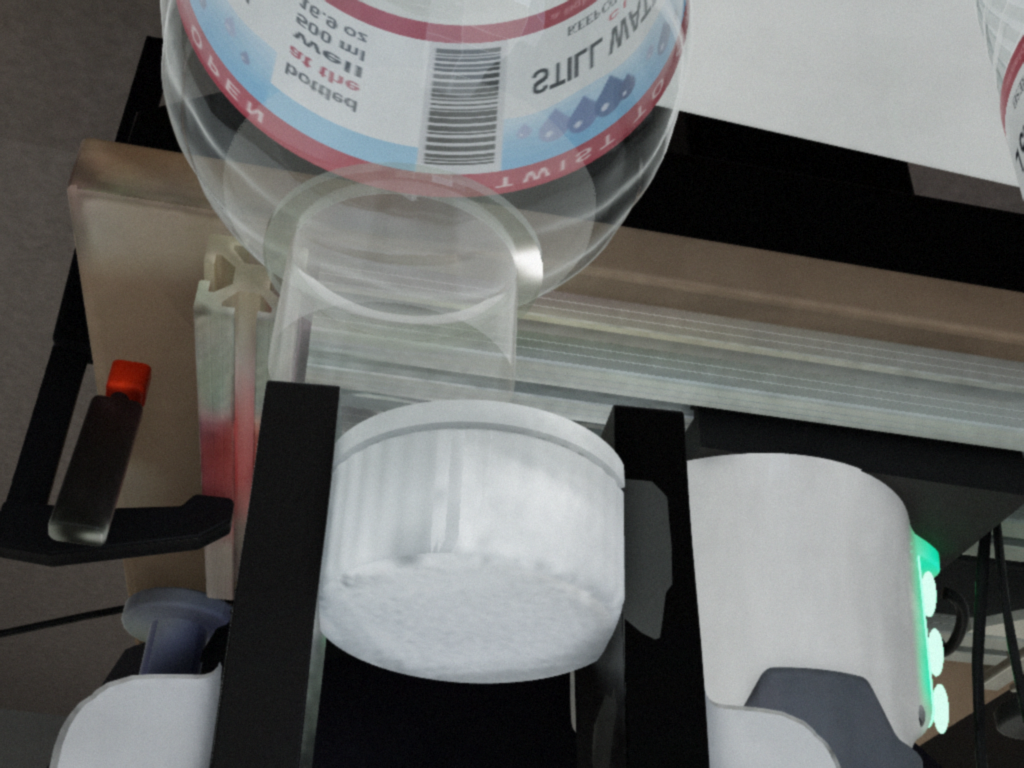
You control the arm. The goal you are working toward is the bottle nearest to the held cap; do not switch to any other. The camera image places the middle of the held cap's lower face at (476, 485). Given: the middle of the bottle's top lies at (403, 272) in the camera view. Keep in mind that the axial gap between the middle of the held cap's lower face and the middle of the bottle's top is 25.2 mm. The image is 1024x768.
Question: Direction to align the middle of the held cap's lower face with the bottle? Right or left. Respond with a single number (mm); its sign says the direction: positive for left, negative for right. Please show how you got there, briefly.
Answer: Leading end at (476, 485), bottle at (403, 272)
Gap along the axis ≈ 25.2 mm
Pushed straight on, it lands at (489, 277)
Its miss has a component of 86.3 px right
Scale that way ≈ 9.44 px/mm
Offset = 86.3 / 9.44 = 9.1 mm
Answer: 9.1
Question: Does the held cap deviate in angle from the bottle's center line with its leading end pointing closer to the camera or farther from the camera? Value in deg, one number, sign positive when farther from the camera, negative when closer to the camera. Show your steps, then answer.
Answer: Leading end at (476, 485)
10 mm back along its center line: (470, 582)
If it were straight, that would be at (470, 583)
The difference has a component of 0.9 px closer to the camera
At about 4.74 px/mm, that's 0.9 / 4.74 = 0.2 mm
Its rear end leans asin(0.2 / 10) = 1° that way, so its leading end points farther from the camera
Answer: 1
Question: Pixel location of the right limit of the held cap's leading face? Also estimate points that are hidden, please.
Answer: (625, 497)
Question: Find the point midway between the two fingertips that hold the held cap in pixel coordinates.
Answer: (470, 452)
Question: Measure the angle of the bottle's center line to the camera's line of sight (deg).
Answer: 51°
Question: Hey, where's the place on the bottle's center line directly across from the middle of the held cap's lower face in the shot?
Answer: (379, 480)
